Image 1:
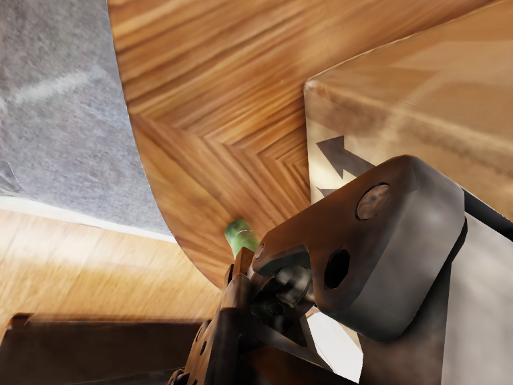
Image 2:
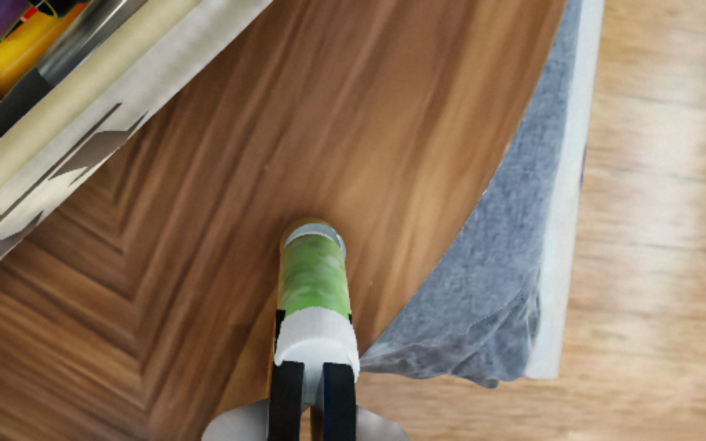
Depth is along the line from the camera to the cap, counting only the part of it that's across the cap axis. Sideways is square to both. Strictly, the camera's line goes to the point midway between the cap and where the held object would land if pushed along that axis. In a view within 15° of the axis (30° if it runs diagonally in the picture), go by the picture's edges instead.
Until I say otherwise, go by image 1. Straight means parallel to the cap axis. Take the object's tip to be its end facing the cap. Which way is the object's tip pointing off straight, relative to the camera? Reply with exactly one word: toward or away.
away
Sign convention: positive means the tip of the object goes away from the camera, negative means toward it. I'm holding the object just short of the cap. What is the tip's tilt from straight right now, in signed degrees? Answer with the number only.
18
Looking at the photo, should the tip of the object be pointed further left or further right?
It should be pointed further left.
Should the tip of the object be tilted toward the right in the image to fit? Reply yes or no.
no
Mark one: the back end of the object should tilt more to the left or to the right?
right
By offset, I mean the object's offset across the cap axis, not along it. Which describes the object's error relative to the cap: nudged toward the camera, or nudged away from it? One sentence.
It's nudged toward the camera.
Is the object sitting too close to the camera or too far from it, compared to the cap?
Too close
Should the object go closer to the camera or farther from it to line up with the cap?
Farther
